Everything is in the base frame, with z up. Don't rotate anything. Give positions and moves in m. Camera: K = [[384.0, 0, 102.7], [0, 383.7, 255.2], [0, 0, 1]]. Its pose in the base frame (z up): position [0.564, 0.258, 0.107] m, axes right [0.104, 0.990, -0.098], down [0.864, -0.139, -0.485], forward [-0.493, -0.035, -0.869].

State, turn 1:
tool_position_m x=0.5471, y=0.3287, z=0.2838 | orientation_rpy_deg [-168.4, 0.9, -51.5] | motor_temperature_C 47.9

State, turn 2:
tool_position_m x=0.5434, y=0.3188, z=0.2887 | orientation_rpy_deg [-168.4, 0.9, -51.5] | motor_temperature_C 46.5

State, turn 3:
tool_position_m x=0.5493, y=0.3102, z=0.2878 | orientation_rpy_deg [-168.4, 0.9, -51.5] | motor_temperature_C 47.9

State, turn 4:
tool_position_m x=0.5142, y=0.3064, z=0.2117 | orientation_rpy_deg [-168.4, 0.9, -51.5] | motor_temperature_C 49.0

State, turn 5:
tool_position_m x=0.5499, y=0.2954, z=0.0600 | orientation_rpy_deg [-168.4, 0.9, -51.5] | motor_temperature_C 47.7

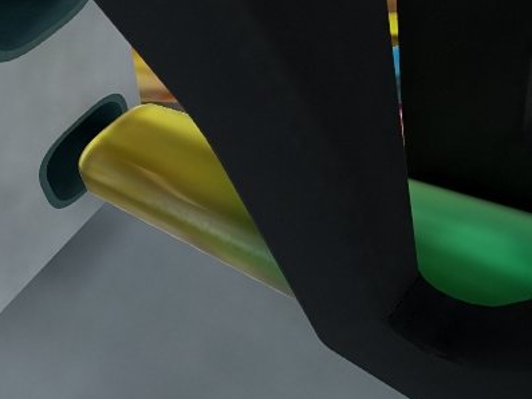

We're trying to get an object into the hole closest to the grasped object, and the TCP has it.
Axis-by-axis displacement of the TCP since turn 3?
x=0.0006, y=-0.0148, z=-0.2278
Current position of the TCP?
x=0.5499, y=0.2954, z=0.0600
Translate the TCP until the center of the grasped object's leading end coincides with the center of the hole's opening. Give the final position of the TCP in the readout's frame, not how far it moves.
x=0.5448, y=0.2904, z=0.0542
